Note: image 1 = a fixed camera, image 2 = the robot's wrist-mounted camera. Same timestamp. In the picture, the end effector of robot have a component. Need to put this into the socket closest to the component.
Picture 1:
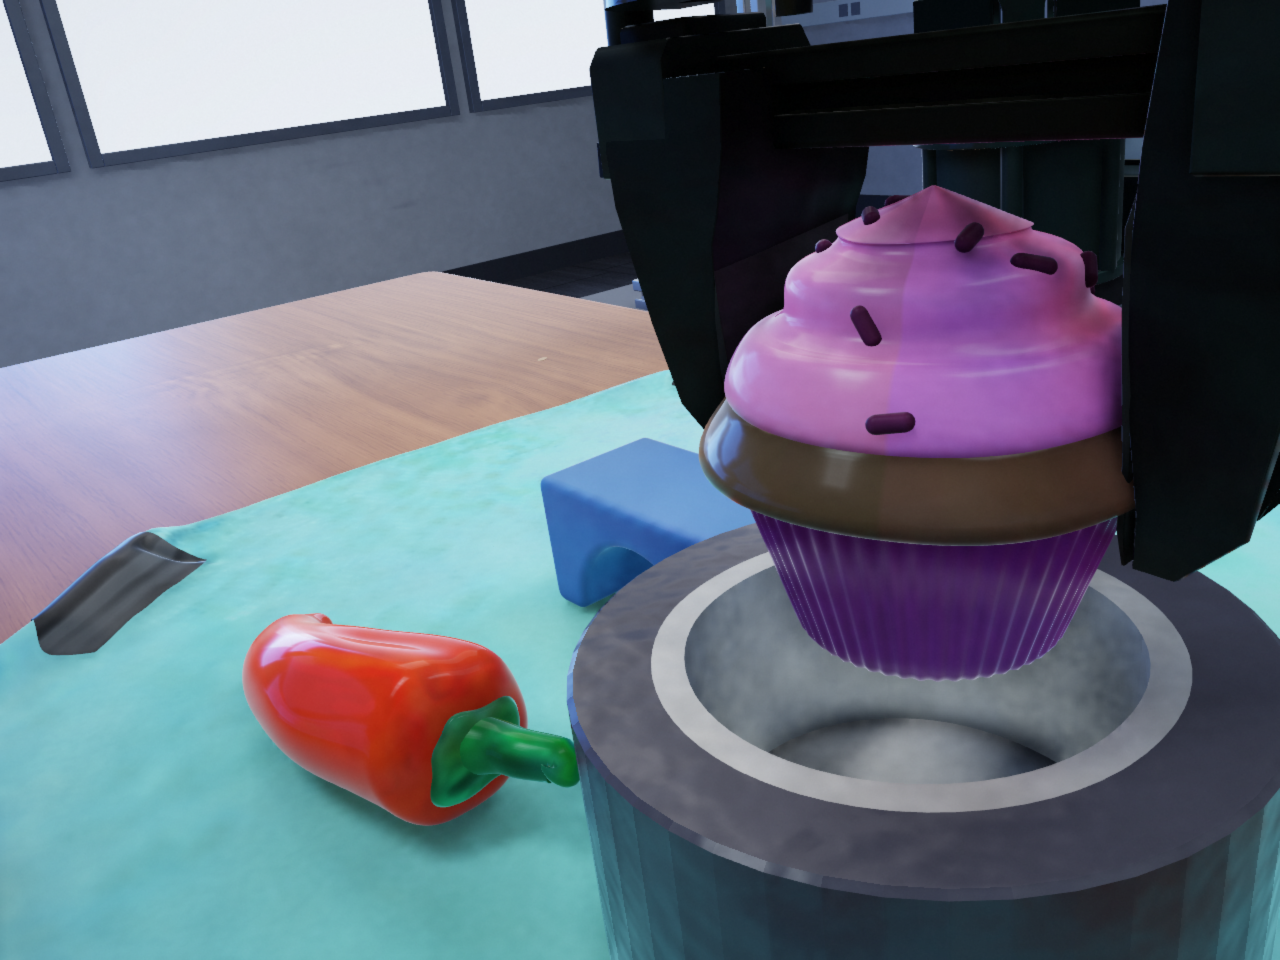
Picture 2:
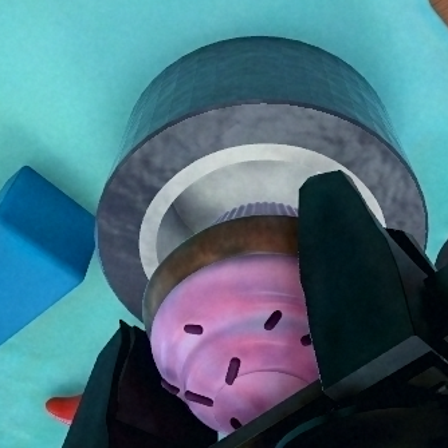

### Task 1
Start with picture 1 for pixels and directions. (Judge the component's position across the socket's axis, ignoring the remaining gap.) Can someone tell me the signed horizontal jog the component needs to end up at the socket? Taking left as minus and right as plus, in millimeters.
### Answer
-2.7 mm
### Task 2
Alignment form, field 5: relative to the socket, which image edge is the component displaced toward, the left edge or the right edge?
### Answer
Right edge
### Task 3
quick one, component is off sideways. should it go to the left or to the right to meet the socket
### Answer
to the left
